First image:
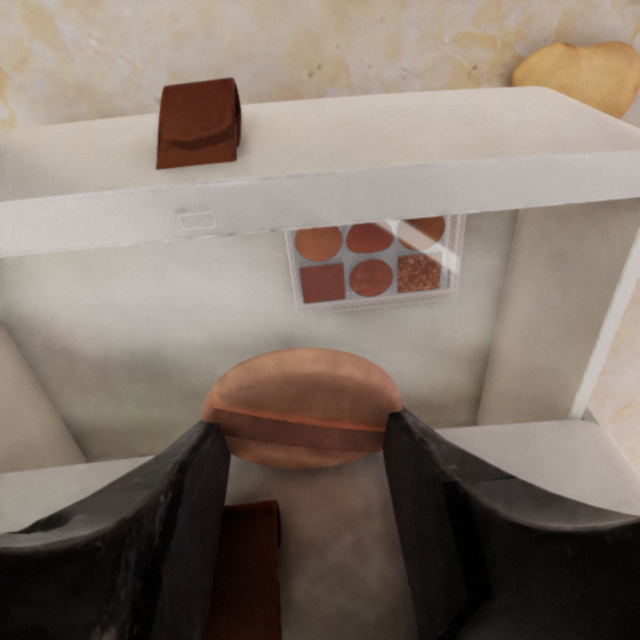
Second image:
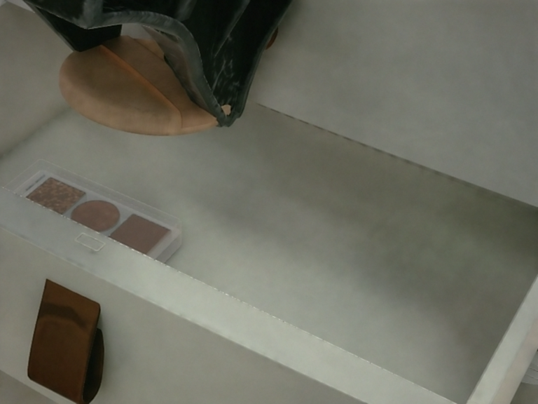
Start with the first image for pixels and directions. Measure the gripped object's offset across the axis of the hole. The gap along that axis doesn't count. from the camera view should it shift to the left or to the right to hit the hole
to the left
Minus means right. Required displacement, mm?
22.1 mm
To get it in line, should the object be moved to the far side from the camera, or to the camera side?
To the camera side, 5.8 mm.
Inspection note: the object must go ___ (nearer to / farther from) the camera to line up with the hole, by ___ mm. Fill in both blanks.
Nearer to, 5.8 mm
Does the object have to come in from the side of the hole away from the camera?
Yes
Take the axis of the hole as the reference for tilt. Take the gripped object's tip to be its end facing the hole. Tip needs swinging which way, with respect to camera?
Away from the camera.
